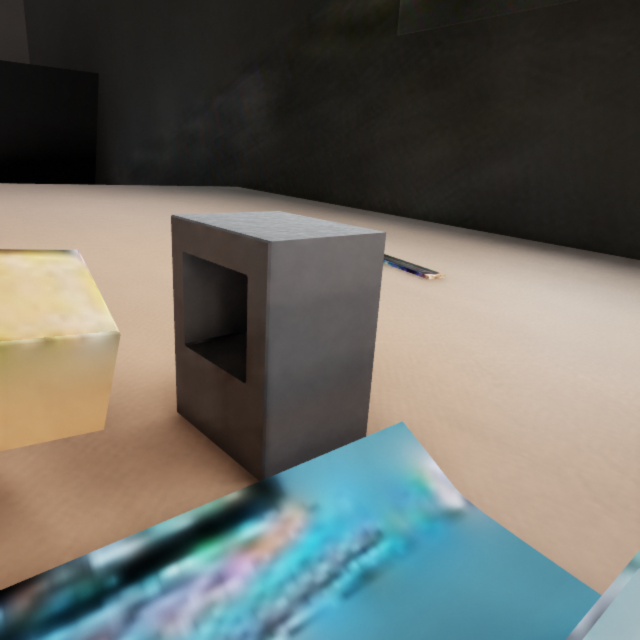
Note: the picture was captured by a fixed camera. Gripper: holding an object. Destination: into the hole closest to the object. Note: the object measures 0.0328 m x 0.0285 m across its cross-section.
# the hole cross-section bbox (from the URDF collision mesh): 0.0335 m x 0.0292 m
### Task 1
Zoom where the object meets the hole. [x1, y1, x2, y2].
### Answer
[0, 110, 380, 490]
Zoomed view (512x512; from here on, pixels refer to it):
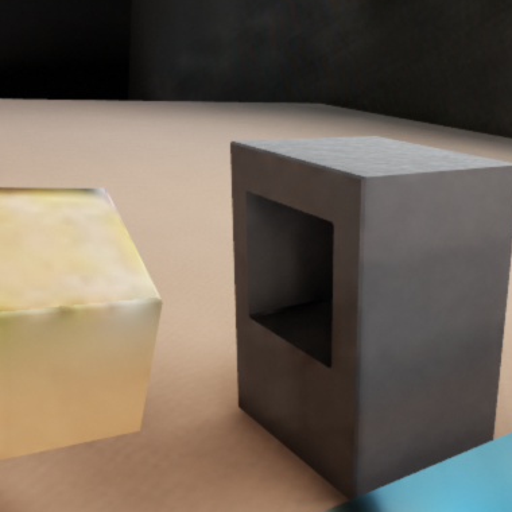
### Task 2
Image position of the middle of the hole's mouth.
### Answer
[286, 275]
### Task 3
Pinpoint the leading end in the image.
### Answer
[124, 306]
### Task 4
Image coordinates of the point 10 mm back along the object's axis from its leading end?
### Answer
[60, 313]
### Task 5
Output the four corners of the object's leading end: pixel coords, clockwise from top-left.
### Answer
[106, 186], [168, 299], [143, 432], [92, 312]
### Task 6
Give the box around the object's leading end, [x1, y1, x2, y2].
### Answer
[92, 186, 168, 432]
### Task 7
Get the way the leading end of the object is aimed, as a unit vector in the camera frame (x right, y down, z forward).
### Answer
[0.76, -0.08, 0.64]
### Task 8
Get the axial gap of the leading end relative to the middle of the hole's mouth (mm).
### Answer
32 mm
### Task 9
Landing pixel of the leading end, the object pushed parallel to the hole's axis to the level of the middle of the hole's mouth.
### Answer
[289, 277]
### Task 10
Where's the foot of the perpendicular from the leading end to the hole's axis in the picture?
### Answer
[122, 304]
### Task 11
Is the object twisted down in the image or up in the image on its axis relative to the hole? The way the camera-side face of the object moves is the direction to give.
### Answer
down
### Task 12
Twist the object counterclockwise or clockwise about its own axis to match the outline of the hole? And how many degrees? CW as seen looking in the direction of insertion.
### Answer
counterclockwise, 21°
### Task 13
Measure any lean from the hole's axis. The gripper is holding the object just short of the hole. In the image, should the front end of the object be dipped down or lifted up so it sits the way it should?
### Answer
up
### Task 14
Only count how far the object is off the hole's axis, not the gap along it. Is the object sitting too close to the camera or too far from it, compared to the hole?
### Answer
Too close
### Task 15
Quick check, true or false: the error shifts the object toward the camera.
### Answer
True
